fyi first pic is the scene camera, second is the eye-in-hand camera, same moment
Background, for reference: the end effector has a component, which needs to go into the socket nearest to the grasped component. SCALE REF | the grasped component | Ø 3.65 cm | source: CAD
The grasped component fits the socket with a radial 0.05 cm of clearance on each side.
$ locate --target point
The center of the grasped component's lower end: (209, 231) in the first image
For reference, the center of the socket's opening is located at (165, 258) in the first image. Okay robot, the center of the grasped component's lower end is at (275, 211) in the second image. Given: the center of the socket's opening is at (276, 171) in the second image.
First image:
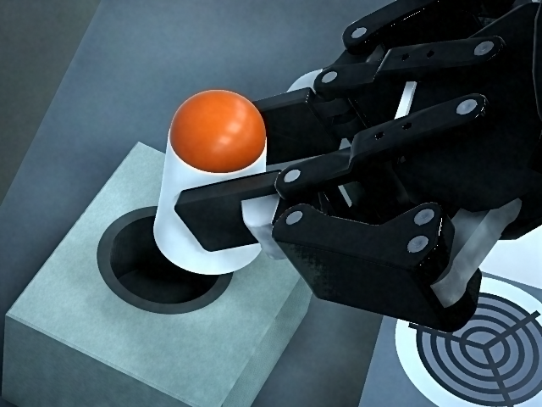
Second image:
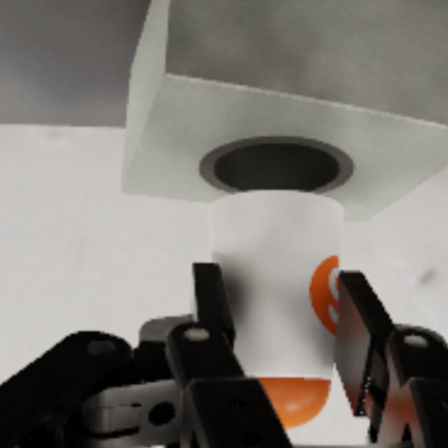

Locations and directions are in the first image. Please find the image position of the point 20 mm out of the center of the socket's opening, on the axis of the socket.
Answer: (171, 220)

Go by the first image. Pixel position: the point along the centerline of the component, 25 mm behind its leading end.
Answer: (214, 179)

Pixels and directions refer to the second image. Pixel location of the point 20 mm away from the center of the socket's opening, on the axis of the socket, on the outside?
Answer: (277, 235)

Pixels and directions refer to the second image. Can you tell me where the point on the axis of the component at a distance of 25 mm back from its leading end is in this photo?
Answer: (274, 304)

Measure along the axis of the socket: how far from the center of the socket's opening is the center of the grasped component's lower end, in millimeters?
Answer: 17 mm

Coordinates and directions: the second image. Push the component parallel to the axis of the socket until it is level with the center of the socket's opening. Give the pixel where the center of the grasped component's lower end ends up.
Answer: (275, 152)

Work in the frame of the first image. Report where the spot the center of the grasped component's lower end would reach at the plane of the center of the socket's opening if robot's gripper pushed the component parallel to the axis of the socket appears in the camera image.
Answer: (203, 263)

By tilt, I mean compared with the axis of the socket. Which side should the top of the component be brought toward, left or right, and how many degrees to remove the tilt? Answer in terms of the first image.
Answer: Right, 4°

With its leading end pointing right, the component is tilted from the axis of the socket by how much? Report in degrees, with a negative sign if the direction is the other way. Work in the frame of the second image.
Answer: 0

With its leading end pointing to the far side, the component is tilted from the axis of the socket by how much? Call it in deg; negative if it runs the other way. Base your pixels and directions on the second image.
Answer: -4

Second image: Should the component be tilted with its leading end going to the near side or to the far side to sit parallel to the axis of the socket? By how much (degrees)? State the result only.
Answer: 4 degrees to the far side
